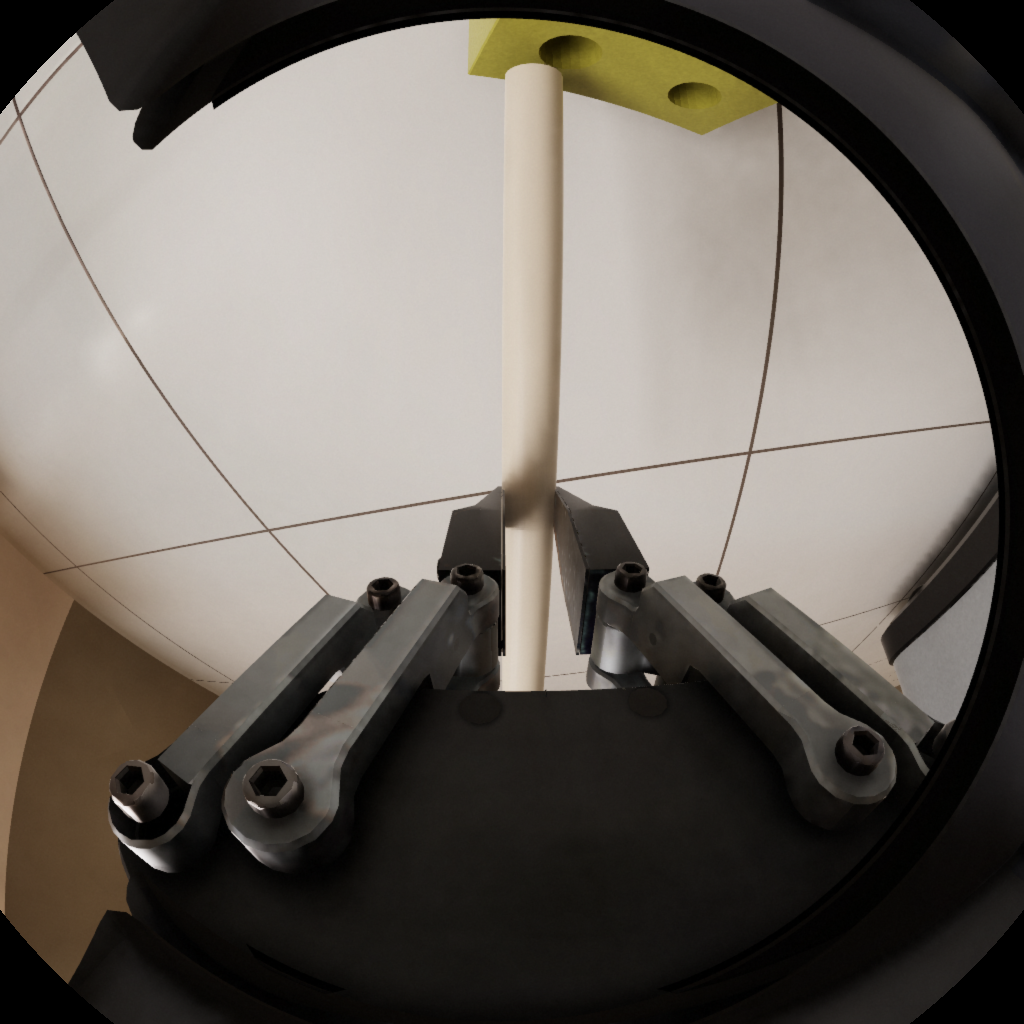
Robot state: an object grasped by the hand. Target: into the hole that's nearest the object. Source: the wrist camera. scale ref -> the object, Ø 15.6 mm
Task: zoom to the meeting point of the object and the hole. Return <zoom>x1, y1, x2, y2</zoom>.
<zoom>420, 0, 660, 240</zoom>
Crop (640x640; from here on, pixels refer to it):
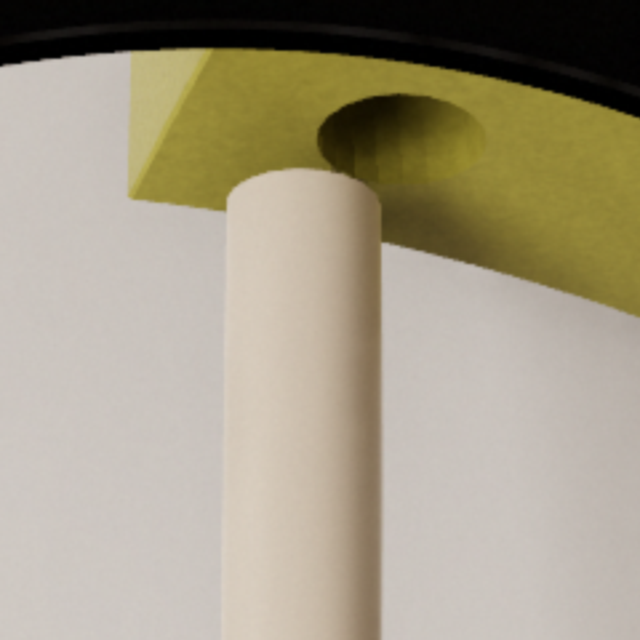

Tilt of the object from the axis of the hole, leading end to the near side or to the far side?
near side

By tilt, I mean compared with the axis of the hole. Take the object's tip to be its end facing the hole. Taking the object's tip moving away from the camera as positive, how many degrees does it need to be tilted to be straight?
4°

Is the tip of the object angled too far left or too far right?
Too far right

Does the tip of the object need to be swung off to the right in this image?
No.

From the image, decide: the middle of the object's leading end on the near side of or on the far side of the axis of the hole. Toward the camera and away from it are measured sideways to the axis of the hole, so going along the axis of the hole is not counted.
far side

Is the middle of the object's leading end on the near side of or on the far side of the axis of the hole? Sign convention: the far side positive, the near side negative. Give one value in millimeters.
1
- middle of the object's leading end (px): (303, 205)
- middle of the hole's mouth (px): (401, 141)
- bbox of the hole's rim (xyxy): [316, 94, 486, 184]
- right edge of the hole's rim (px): (487, 143)
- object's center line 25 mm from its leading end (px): (303, 396)
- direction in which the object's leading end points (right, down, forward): [0.01, -0.92, -0.40]
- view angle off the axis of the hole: 51°
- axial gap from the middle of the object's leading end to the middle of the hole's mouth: 9 mm
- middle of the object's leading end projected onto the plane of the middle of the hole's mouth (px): (301, 149)
